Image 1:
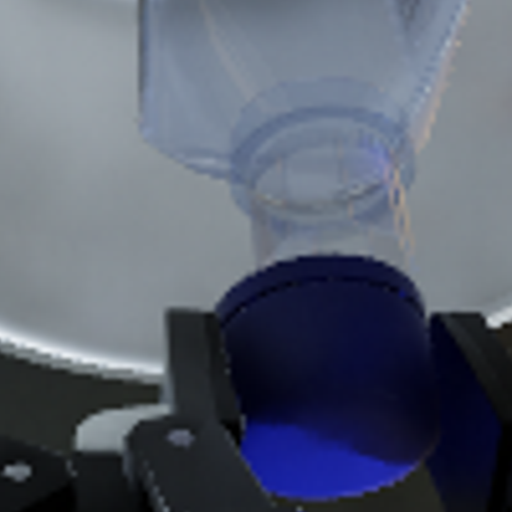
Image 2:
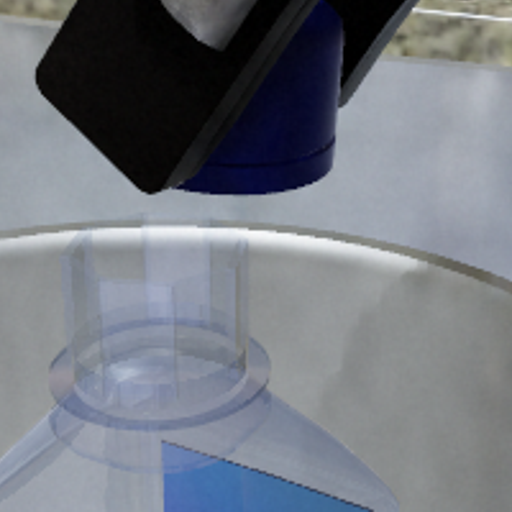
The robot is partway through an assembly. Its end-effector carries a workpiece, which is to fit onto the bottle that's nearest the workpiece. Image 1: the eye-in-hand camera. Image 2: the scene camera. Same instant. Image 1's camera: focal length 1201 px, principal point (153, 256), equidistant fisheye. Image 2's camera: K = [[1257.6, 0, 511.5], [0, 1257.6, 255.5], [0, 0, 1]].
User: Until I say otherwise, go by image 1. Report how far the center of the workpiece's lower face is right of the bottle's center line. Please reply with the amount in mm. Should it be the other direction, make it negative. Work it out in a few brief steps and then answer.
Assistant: Leading end at (317, 323), bottle at (338, 271)
Gap along the axis ≈ 14.4 mm
Pushed straight on, it lands at (307, 245)
Its miss has a component of 27.2 px left
Scale that way ≈ 6.41 px/mm
Offset = 27.2 / 6.41 = 4.2 mm
So: -4.2

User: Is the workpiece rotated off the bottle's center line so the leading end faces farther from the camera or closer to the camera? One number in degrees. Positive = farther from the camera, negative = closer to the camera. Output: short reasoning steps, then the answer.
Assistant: Leading end at (317, 323)
20 mm back along its center line: (332, 440)
If it were straight, that would be at (333, 444)
The difference has a component of 4.3 px closer to the camera
At about 3.32 px/mm, that's 4.3 / 3.32 = 1.3 mm
Its tail end leans asin(1.3 / 20) = 4° that way, so its leading end points farther from the camera
So: 4

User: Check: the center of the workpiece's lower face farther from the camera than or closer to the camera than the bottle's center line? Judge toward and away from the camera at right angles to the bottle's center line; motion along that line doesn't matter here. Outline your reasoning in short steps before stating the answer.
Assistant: Image 1: leading end at (317, 323), bottle at (338, 271)
Image 2: leading end at (220, 150), bottle at (156, 246)
Let g be the gap along the axis, d the offset away from image 1's camera, and s the offset to the right in image 1
s ≈ -4.2 mm
In image 1 it looks 7.0 mm out along the axis: 0.82 g + 0.58 d + 0.01 s = 7.0
In image 2 it looks 9.1 mm across the axis (right is positive): -0.92 d - 0.4 s = 9.1
Solving: g = 14.3 mm, d = -8.1 mm
So: Closer
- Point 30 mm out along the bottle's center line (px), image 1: (363, 439)
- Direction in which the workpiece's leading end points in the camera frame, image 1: [-0.02, -0.76, 0.65]
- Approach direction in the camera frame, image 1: [-0.03, -0.80, 0.60]
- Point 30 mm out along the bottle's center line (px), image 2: (150, 42)
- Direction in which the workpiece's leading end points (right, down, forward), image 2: [-0.15, 0.89, 0.42]
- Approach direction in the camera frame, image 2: [-0.09, 0.91, 0.42]
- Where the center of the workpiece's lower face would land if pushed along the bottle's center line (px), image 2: (221, 242)
